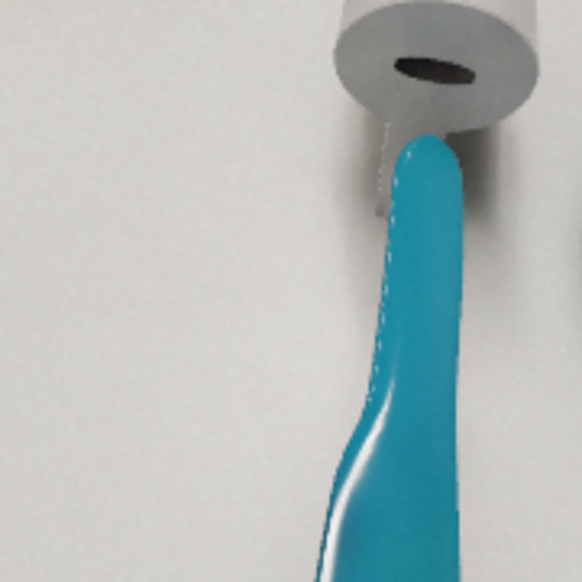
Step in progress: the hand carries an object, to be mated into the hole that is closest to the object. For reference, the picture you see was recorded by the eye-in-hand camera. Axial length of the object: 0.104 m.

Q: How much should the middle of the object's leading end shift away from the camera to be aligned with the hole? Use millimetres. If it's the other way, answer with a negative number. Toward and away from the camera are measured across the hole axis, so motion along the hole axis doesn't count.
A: -5.4
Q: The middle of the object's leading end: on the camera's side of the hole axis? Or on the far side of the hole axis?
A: Far side
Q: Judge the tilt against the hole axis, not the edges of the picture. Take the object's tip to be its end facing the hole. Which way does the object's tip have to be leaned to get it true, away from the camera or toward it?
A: Toward
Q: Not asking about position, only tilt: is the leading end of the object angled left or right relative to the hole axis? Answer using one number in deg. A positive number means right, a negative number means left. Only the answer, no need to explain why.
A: -1
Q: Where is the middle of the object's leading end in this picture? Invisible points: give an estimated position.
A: x=429, y=138
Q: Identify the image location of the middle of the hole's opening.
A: x=434, y=71
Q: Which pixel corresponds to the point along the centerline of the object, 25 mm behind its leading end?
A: x=421, y=270
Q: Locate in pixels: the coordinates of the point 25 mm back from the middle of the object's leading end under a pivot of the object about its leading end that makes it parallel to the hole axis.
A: x=417, y=277
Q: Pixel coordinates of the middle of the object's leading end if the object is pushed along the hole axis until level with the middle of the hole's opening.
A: x=434, y=89
